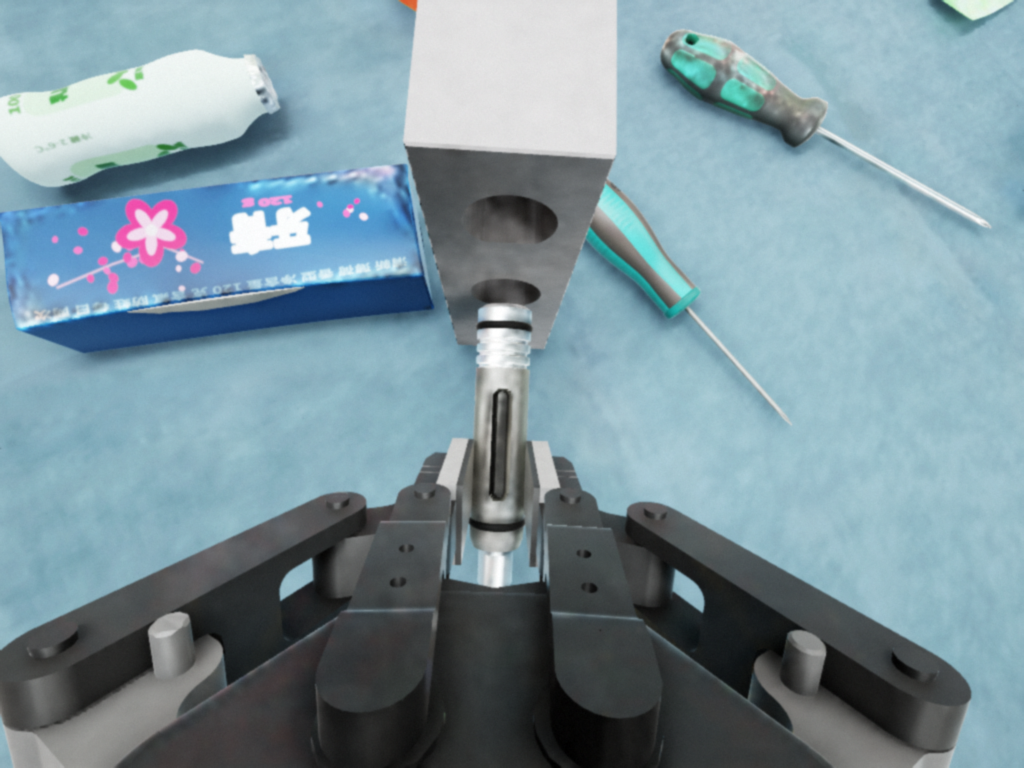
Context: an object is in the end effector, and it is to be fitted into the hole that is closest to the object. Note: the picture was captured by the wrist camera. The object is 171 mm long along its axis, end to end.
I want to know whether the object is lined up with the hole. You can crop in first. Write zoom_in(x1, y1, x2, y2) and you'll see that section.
zoom_in(370, 190, 650, 470)
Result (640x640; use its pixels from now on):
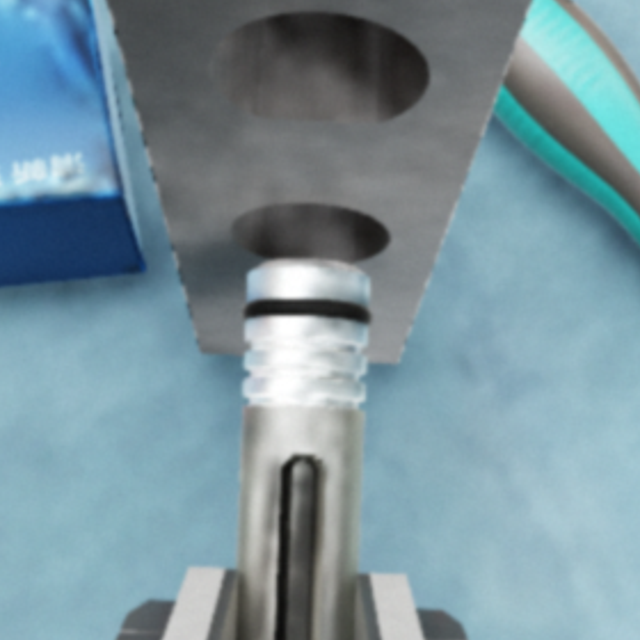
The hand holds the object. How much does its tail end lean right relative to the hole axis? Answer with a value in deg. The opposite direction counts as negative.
0.7
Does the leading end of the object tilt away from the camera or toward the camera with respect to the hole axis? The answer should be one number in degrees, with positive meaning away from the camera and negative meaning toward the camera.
-10.6
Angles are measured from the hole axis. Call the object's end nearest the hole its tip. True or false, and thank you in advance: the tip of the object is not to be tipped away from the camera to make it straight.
False
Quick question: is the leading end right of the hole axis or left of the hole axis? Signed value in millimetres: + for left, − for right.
-0.1
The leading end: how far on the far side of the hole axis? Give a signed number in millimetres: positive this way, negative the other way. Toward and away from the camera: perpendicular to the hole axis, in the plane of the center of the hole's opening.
-4.0
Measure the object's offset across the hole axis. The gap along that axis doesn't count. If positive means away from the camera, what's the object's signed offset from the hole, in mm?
-4.0 mm
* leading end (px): (309, 267)
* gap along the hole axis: 6.3 mm
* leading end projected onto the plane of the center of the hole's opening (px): (311, 225)
